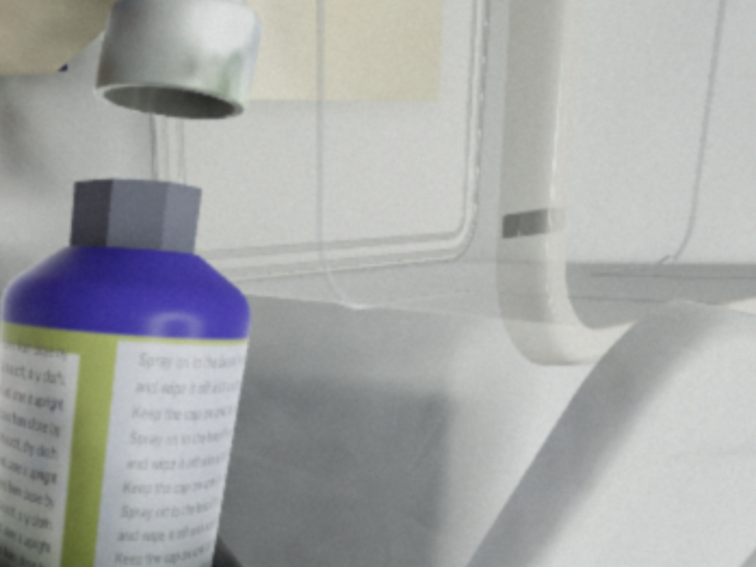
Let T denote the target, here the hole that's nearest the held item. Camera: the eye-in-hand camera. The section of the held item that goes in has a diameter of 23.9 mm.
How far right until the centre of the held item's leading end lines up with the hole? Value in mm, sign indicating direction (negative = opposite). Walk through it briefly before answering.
Leading end at [136, 188], hole at [168, 102]
Gap along the axis ≈ 17.8 mm
Pushed straight in, it lands at [155, 85]
Its miss has a component of 16.1 px left
Scale that way ≈ 5.15 px/mm
Offset = 16.1 / 5.15 = 3.1 mm
=> 3.1

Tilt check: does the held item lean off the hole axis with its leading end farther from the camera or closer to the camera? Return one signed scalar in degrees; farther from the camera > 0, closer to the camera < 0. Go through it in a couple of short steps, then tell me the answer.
If it were straight, the held item would be seen about 85° from end-on
It's seen about 83° from end-on
Its back end leans 85 - 83 = 2° closer to the camera, so its leading end points farther from the camera
=> 2

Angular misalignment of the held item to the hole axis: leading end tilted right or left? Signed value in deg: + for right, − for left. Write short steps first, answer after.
Leading end at [136, 188]
50 mm back along its center line: [109, 438]
If it were straight, that would be at [91, 433]
The difference has a component of 19.0 px right
At about 4.62 px/mm, that's 19.0 / 4.62 = 4.1 mm
Its back end leans asin(4.1 / 50) = 5° that way, so its leading end points left
=> -5

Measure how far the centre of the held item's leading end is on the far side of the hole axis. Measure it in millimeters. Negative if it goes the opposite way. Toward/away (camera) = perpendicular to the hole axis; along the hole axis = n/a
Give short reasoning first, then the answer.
Leading end at [136, 188], hole at [168, 102]
Gap along the axis ≈ 17.8 mm
Pushed straight in, it lands at [155, 85]
Its miss has a component of 15.7 px closer to the camera
Scale that way ≈ 1.12 px/mm
Offset = 15.7 / 1.12 = 14.0 mm
=> -14.0

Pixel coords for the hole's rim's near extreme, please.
[172, 88]

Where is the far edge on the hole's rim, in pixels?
[165, 115]
